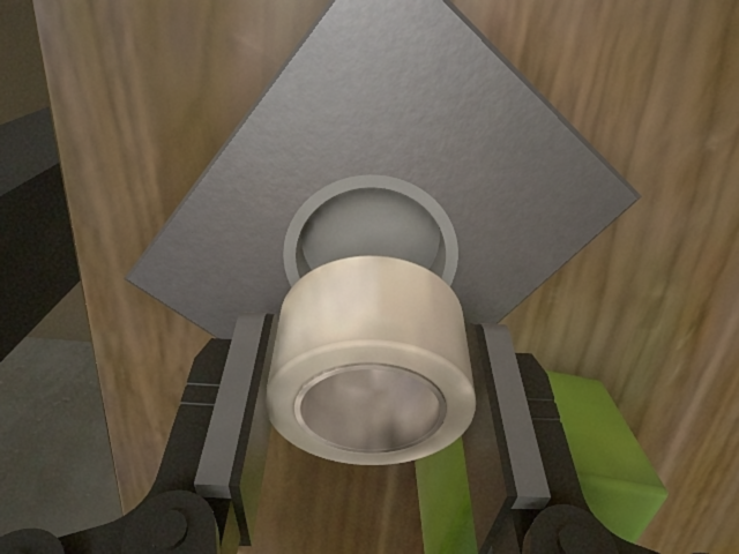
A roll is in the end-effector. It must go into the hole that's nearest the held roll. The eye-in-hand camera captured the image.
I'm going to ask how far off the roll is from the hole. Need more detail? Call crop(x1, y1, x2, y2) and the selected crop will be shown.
crop(160, 70, 540, 450)
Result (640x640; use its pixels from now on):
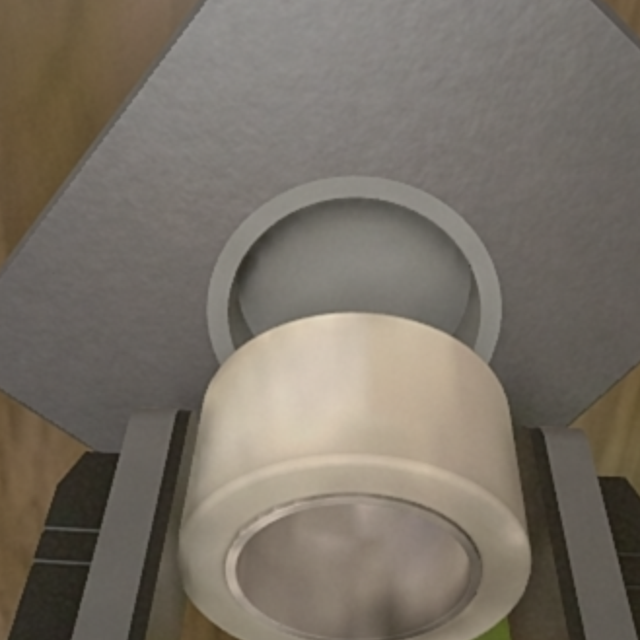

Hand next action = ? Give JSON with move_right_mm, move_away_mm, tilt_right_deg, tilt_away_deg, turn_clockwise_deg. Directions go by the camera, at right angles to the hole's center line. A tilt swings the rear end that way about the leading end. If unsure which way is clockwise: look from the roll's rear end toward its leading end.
{"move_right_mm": 0.2, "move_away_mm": 0.6, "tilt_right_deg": 2, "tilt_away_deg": -15, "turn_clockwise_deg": 0}
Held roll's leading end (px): [355, 426]
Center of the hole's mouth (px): [354, 318]
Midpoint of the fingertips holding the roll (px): [354, 499]
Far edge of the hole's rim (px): [356, 425]
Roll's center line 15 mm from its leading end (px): [354, 519]

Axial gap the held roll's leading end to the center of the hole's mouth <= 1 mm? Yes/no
No
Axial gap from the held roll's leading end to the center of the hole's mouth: 33.4 mm
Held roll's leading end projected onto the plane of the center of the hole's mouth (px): [353, 315]
